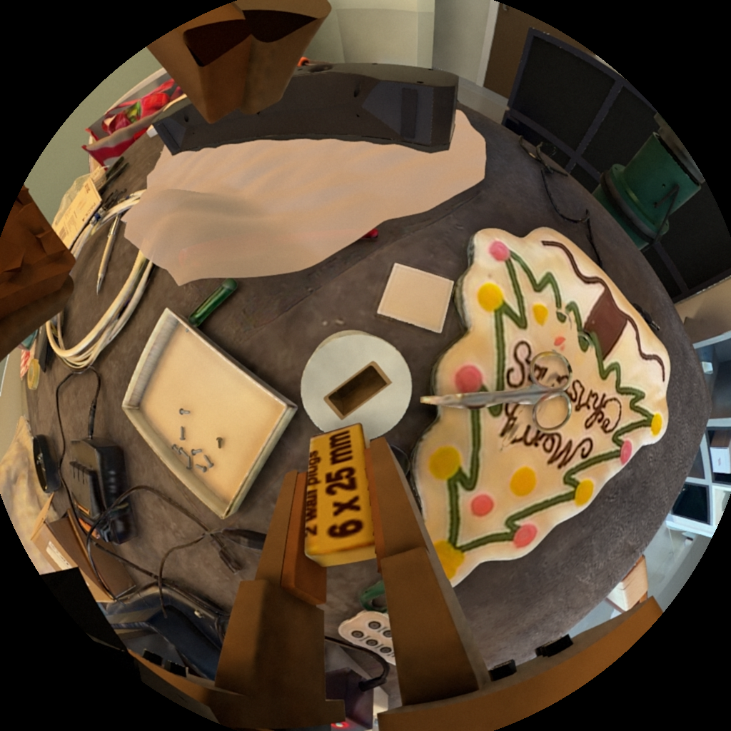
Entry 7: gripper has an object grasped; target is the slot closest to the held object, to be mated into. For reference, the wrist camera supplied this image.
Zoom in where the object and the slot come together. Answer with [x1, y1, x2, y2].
[220, 290, 540, 610]
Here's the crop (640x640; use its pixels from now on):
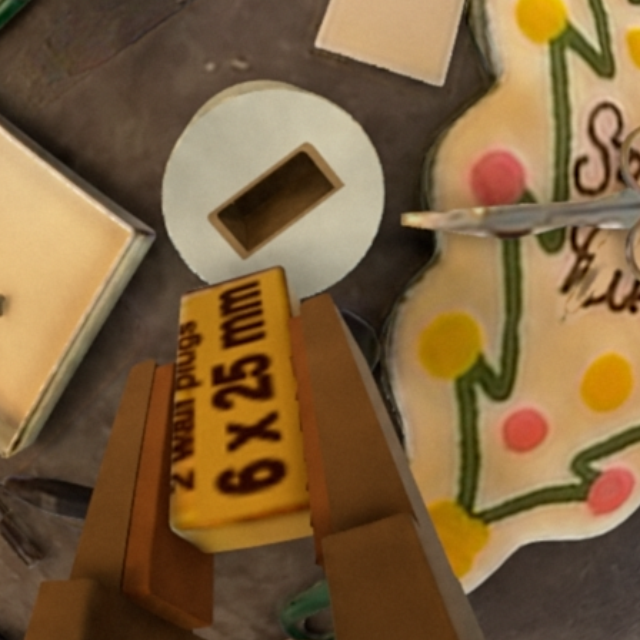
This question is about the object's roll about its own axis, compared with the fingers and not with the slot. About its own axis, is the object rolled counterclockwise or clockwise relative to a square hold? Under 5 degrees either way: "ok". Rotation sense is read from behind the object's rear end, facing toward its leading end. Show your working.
Across its leading end, its midline runs from [189, 306] to [291, 276]
Square in the fingers, that would run from [192, 310] to [289, 272]
So it's rolled about 7° clockwise
Final answer: Clockwise
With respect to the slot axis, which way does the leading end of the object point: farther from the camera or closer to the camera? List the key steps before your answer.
If it were straight, the object would be seen about 25° from end-on
It's seen about 40° from end-on
Its rear end leans 40 - 25 = 15° farther from the camera, so its leading end points closer to the camera
Final answer: Closer
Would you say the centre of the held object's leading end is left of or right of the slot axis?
Left
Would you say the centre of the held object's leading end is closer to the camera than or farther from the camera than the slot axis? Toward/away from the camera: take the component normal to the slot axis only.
Farther
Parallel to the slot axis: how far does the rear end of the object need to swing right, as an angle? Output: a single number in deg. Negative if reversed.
+2
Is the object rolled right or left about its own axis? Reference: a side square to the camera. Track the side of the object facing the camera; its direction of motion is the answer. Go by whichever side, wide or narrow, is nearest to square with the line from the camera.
Left
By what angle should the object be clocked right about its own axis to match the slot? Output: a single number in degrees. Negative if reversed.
-18
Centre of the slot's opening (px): [275, 201]
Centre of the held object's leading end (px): [239, 292]
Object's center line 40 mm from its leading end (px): [250, 522]
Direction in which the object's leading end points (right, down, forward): [-0.10, -0.42, 0.90]
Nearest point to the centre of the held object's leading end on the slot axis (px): [280, 216]
